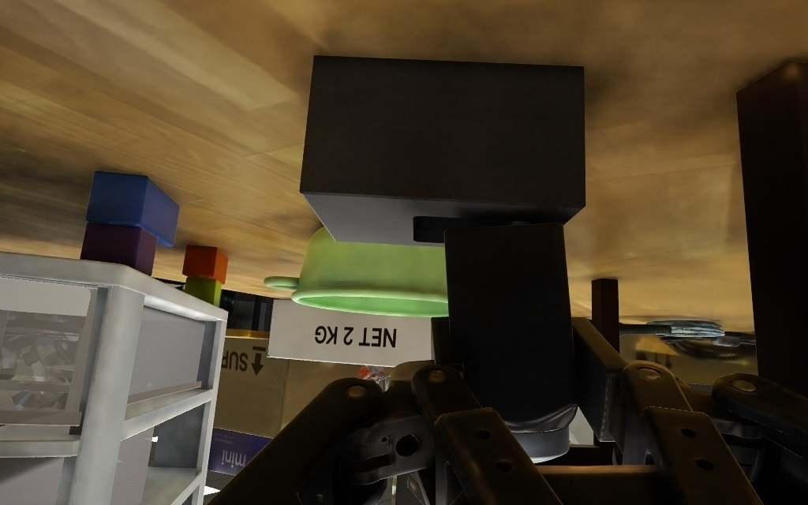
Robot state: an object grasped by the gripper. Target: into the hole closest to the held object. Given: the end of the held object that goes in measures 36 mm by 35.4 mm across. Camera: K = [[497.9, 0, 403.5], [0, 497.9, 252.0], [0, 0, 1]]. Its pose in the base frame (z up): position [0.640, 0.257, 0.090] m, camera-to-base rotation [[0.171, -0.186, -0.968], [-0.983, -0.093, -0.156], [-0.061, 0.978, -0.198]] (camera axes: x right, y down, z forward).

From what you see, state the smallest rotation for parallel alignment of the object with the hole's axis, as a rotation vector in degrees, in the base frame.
[-5, 2, 0]

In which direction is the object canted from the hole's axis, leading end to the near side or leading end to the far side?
near side

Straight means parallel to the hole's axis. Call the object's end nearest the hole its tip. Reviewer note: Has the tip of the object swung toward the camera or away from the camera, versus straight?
The tip has swung 4° toward the camera.

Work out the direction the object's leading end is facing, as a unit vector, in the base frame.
[0.04, 0.09, -1.00]

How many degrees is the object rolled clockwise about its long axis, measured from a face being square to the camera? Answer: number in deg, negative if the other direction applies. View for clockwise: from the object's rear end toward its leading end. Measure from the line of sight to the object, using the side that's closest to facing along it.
0

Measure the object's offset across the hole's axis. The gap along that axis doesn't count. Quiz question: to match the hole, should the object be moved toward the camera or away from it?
Away from it

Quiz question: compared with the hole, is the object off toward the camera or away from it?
Toward it

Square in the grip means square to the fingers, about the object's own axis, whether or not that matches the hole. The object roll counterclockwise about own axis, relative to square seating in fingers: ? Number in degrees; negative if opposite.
11

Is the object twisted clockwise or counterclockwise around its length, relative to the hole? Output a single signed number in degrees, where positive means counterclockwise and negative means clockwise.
11

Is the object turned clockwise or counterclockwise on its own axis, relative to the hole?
counterclockwise

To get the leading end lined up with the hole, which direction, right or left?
left

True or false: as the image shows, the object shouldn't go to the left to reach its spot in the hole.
False

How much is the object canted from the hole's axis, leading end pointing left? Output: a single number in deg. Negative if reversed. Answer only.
4

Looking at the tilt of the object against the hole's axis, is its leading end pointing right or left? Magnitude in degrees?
left, 4 degrees
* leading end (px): (502, 235)
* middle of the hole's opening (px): (466, 232)
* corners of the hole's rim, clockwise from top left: (412, 215), (533, 221), (511, 247), (413, 241)
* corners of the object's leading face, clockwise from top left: (442, 228), (564, 221), (554, 241), (455, 246)
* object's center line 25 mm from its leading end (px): (506, 311)
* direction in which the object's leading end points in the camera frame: [-0.02, -0.99, 0.14]
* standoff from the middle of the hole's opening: 4.2 mm
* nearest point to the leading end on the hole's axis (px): (466, 244)
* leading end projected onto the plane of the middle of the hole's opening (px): (503, 223)
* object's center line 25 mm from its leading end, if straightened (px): (501, 310)
